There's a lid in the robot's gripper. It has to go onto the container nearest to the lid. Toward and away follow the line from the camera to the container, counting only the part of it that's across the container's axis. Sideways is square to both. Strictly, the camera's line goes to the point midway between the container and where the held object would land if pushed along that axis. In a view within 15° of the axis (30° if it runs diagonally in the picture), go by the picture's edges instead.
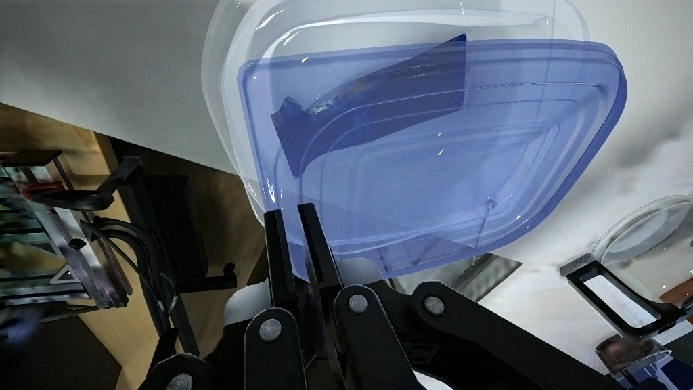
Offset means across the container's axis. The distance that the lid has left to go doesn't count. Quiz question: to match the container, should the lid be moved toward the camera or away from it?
Toward it

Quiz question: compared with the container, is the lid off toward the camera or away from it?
Away from it

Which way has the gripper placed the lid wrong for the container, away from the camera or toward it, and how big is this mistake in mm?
Away from the camera, 22 mm.

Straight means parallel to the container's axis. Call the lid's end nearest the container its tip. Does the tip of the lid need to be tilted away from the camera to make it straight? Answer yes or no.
yes

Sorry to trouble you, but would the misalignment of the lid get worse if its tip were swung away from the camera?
No

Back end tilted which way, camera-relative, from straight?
Away from the camera.
